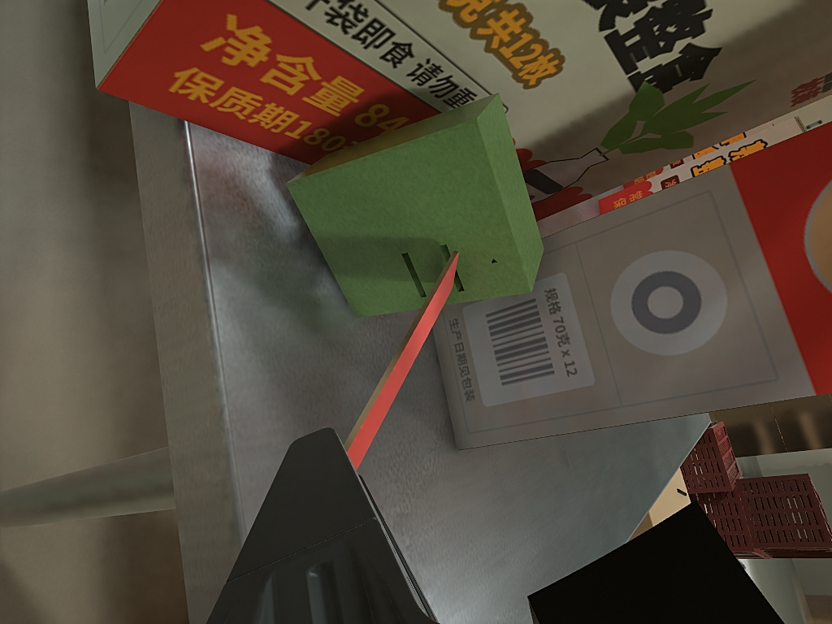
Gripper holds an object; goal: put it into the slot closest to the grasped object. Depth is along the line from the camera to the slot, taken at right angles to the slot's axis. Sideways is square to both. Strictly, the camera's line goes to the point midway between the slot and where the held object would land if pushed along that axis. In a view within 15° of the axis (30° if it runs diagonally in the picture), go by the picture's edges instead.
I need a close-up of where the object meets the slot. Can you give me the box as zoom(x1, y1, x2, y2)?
zoom(320, 180, 570, 430)
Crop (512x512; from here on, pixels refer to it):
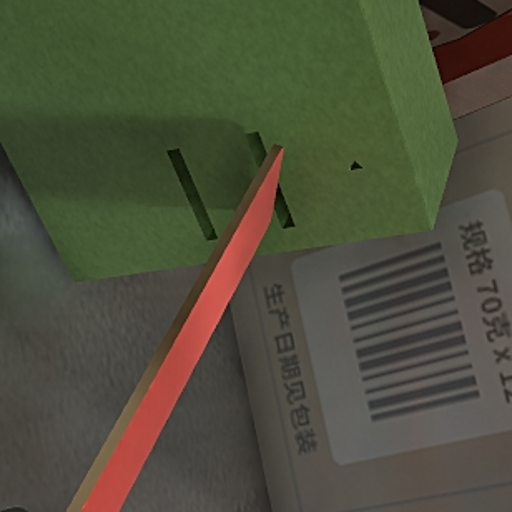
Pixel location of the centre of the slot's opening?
(270, 181)
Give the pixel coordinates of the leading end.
(273, 182)
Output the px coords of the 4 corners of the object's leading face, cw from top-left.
(275, 140), (284, 143), (271, 220), (262, 218)
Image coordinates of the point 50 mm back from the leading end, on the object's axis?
(154, 401)
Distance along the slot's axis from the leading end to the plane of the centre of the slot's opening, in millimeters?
4.1 mm
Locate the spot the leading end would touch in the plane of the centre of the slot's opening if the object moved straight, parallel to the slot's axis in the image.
(279, 170)
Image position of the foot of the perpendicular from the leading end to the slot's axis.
(264, 193)
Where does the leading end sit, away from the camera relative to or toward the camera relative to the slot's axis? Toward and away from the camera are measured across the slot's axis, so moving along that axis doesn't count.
Toward
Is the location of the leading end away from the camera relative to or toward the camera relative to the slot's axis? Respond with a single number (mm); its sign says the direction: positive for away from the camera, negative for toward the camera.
-3.0
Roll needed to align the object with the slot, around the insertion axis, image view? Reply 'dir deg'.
ccw 31
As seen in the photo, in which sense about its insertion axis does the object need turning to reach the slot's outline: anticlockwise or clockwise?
anticlockwise
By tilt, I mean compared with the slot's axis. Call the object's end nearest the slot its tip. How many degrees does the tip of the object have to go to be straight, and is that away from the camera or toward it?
10°, away from the camera
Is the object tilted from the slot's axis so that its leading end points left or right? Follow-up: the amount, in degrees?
0 deg
